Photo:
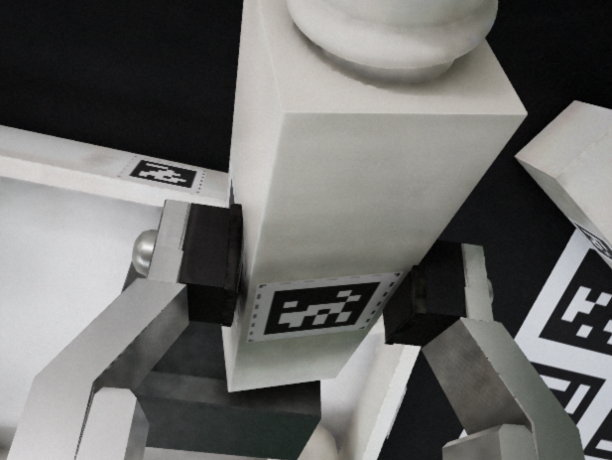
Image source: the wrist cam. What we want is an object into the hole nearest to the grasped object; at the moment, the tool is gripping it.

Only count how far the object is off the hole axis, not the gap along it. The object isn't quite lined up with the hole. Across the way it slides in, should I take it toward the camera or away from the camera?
away
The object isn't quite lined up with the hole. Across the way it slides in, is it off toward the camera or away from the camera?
toward
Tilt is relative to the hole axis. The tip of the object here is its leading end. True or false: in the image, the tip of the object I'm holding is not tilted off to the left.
True
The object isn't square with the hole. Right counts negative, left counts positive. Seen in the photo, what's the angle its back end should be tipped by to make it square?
-2°
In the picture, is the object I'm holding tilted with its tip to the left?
No
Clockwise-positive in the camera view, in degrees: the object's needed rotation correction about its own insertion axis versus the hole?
13°
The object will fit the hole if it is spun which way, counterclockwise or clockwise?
clockwise
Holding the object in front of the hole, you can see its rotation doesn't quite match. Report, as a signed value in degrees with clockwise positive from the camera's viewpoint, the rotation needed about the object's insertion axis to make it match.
+13 degrees
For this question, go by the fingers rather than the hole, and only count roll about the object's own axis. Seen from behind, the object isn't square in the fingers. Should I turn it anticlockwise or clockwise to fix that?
clockwise
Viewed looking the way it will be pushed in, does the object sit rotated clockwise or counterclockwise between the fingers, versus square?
counterclockwise
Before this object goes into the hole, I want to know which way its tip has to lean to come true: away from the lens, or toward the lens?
Toward the lens
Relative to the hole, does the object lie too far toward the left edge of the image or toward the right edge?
It lies too far toward the right edge.
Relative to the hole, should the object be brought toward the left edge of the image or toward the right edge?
It should be brought toward the left edge.
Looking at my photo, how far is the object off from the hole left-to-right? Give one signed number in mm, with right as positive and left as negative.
+21 mm
